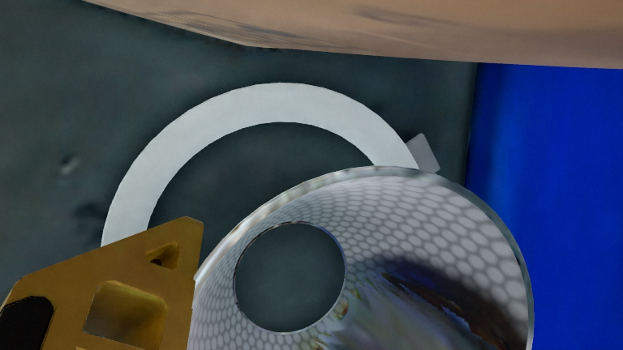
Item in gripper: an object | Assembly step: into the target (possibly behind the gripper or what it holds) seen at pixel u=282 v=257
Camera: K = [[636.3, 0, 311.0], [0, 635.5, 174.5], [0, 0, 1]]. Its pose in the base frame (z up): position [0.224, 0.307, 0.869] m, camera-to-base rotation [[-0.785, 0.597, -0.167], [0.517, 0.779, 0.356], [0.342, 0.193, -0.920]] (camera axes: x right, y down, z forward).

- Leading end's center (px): (291, 278)
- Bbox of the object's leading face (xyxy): [226, 215, 352, 339]
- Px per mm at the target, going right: 3.7
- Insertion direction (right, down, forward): [-0.34, -0.19, 0.92]
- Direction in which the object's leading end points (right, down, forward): [-0.34, -0.21, 0.92]
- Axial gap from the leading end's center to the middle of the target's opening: 6.1 mm
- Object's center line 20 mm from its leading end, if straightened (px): (319, 309)
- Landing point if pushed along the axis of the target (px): (284, 270)
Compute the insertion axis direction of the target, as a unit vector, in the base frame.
[0.00, 0.00, -1.00]
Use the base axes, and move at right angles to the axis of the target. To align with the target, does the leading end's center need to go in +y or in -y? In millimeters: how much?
3.3 mm -y
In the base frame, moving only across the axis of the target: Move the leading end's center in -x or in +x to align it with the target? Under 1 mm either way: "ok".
-x
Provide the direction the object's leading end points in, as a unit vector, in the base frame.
[-0.01, -0.01, -1.00]
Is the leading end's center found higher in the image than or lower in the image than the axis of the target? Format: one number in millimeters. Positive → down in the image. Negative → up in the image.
+3.6
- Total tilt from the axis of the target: 1°
